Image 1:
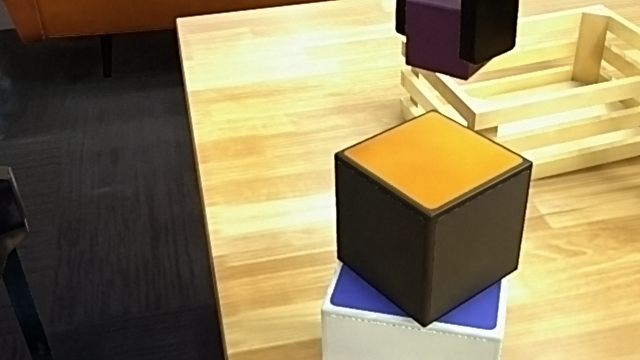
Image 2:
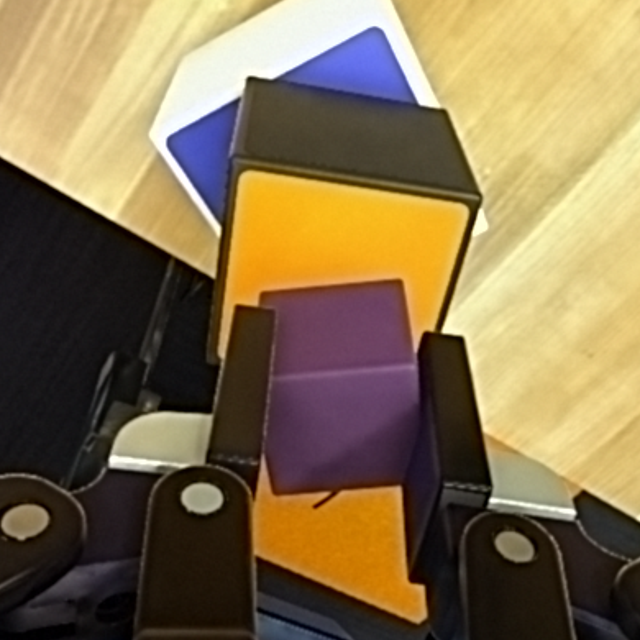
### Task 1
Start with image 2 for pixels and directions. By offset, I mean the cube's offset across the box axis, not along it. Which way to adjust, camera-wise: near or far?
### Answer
Far.
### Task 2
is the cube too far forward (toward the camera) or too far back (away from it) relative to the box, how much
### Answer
too far forward, 10.6 mm
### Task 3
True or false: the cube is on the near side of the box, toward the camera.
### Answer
True
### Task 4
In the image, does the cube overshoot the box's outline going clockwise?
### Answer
No.
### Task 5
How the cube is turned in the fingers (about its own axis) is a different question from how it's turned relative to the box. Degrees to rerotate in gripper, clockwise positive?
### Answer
+16°
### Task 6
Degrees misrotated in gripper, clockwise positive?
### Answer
-16°
